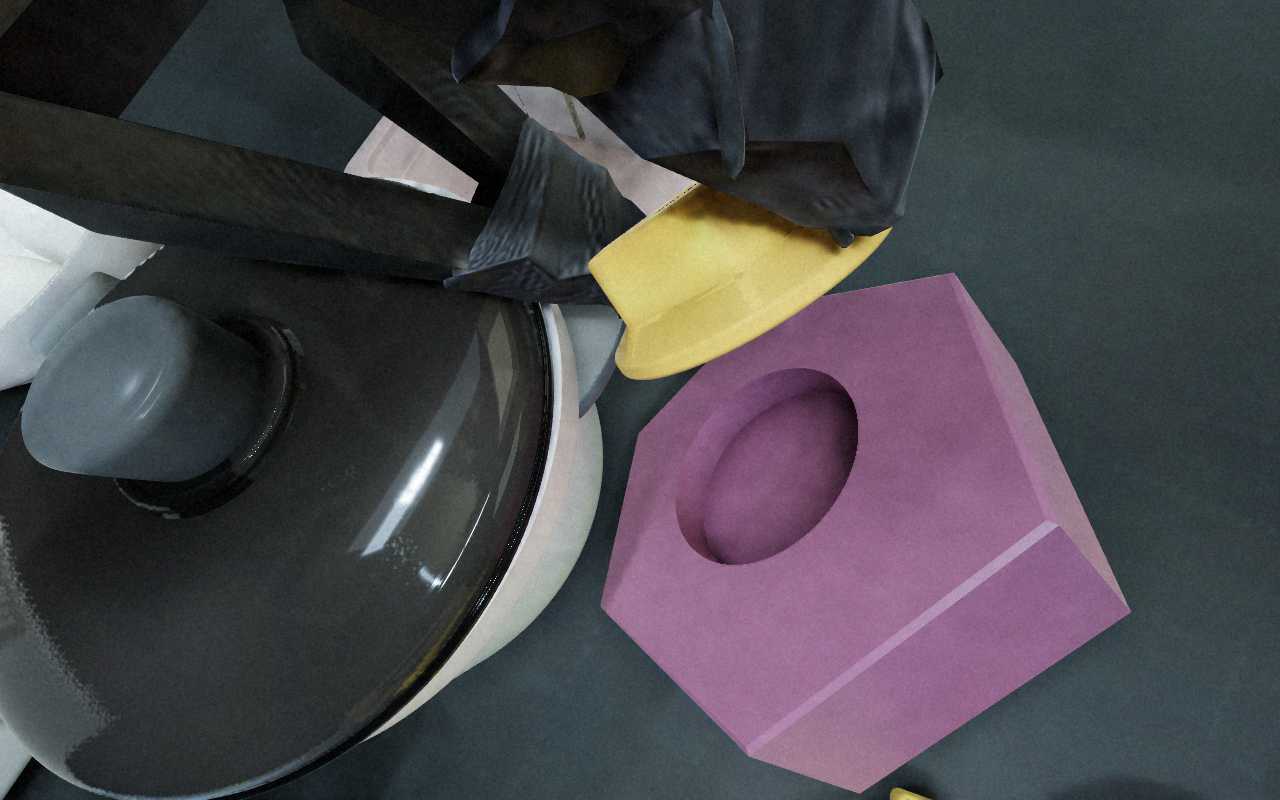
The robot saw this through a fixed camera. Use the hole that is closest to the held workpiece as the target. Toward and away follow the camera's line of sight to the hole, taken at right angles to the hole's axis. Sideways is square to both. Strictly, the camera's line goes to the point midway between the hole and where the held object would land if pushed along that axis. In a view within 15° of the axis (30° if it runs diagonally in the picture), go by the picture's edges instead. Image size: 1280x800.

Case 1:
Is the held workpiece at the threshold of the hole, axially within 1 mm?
No
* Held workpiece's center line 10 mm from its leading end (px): [699, 215]
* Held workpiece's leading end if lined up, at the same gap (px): [634, 365]
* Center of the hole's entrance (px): [753, 458]

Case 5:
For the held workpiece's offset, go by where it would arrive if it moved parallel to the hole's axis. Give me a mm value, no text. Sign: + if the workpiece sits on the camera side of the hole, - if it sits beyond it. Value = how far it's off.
11

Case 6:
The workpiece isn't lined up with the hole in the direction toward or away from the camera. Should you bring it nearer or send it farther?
Farther

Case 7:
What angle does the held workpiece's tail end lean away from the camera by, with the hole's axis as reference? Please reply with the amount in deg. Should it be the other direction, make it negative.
10

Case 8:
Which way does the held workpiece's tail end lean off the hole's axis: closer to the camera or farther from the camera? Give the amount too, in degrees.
Farther, 10 degrees

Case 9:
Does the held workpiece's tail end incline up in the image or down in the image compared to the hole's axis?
Up

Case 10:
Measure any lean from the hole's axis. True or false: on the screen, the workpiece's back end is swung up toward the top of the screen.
True
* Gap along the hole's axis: 0.028 m
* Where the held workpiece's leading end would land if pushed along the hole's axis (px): [866, 413]
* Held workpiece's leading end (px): [744, 291]
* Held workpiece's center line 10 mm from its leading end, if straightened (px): [685, 233]
